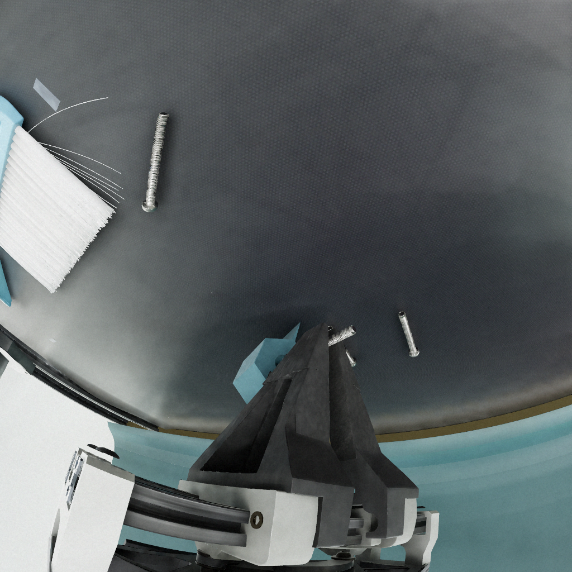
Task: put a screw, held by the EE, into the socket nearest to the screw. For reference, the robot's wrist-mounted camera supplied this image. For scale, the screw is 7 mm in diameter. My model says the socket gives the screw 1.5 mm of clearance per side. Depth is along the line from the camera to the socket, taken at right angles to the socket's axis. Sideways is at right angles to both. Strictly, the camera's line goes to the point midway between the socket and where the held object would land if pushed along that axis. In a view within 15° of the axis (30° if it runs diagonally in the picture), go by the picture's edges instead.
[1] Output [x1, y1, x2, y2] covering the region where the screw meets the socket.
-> [230, 290, 330, 390]
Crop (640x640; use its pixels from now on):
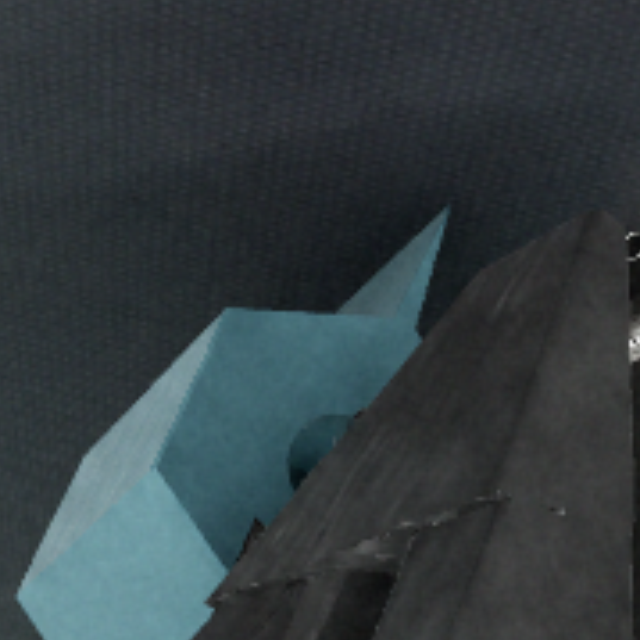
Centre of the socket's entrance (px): (345,472)
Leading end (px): (357,459)
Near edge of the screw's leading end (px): (333,480)
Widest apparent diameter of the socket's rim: 126 px
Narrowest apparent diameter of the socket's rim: 105 px
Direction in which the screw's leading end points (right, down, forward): [-0.66, 0.47, 0.59]
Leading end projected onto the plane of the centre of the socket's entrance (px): (342,471)
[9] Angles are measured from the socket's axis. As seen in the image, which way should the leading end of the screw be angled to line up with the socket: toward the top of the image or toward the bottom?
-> bottom
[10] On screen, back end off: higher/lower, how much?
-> Lower, 10°
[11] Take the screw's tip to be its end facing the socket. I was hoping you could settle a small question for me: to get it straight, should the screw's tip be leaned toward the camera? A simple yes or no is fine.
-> No
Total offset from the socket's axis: 0.3 mm
